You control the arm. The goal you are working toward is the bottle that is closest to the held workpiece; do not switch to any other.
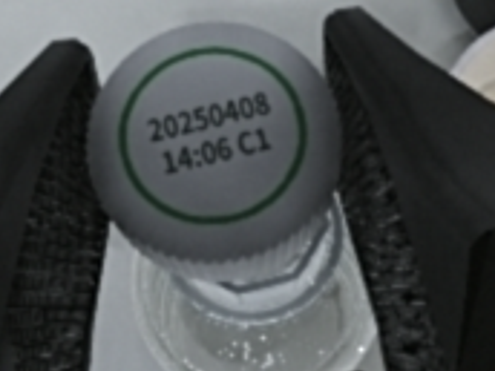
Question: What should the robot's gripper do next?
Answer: Move the held workpiece 3 mm right and 1 mm down in the image. Then slide it straight on.
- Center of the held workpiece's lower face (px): (219, 167)
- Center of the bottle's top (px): (248, 214)
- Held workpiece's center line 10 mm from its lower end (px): (214, 144)
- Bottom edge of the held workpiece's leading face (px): (220, 283)
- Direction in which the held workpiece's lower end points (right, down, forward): [0.07, 0.46, 0.89]
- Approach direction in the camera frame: [0.07, 0.46, 0.89]
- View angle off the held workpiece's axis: 17°

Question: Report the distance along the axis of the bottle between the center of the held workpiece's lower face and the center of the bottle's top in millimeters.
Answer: Can't tell exactly when looking along the axis: about 13 to 28 mm. A side view would settle it.
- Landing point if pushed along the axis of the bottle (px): (228, 207)
